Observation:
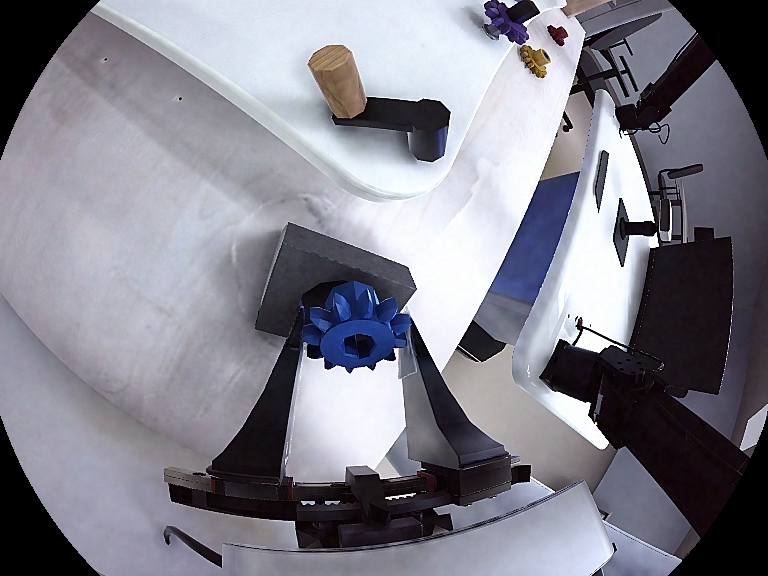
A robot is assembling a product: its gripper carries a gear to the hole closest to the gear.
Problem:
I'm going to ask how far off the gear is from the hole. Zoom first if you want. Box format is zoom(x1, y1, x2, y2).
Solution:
zoom(270, 150, 490, 370)
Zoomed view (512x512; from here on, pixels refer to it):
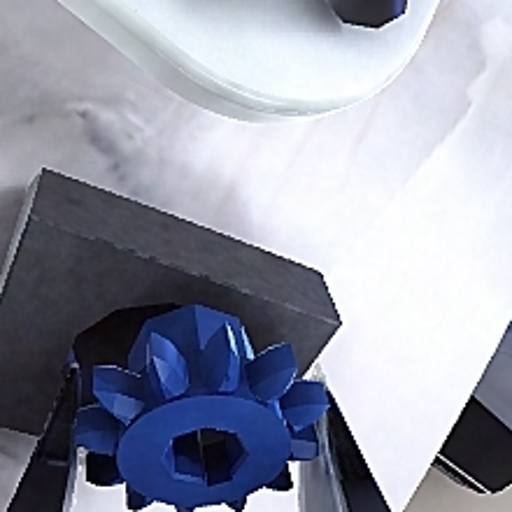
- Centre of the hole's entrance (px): (156, 379)
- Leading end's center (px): (191, 352)
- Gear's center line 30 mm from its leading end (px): (204, 457)
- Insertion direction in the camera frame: [-0.17, -0.62, 0.77]
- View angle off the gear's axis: 41.9°
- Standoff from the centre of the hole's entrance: 6.3 mm
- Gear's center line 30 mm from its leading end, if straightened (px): (204, 456)
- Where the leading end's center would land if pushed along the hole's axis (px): (188, 335)
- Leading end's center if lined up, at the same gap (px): (157, 397)
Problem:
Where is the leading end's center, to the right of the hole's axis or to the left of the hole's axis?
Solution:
Right
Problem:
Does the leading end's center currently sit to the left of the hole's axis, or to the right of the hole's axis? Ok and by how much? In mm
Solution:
Right, 8.6 mm
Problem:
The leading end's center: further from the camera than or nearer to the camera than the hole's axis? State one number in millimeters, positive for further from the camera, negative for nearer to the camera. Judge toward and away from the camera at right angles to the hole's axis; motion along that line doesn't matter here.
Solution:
-13.0
